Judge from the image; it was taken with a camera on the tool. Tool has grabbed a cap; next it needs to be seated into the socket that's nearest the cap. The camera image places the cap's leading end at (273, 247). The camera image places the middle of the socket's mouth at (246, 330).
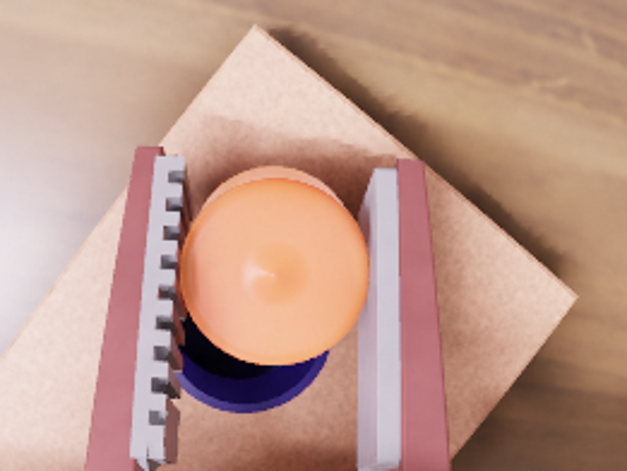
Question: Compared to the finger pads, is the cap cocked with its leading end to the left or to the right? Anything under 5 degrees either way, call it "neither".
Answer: neither

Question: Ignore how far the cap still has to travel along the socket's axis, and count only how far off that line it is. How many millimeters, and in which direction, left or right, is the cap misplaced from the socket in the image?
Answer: 4 mm, right

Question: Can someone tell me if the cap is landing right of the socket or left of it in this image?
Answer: It's landing right of it.

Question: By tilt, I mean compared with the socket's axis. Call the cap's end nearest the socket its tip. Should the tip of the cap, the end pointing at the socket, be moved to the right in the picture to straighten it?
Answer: No

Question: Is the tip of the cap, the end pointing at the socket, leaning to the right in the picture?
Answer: Yes

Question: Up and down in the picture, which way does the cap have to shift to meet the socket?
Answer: Down

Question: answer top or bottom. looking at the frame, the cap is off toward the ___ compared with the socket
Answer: top

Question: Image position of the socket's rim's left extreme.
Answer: (167, 332)

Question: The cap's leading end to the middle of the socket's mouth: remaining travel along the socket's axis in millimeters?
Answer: Unclear from nearly end-on: about 2 to 16 mm. A look from the side would settle it.

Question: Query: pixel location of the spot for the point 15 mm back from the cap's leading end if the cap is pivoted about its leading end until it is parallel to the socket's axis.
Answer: (284, 261)

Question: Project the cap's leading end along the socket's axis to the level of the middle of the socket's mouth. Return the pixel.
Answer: (270, 243)

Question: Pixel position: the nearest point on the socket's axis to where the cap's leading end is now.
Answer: (248, 337)
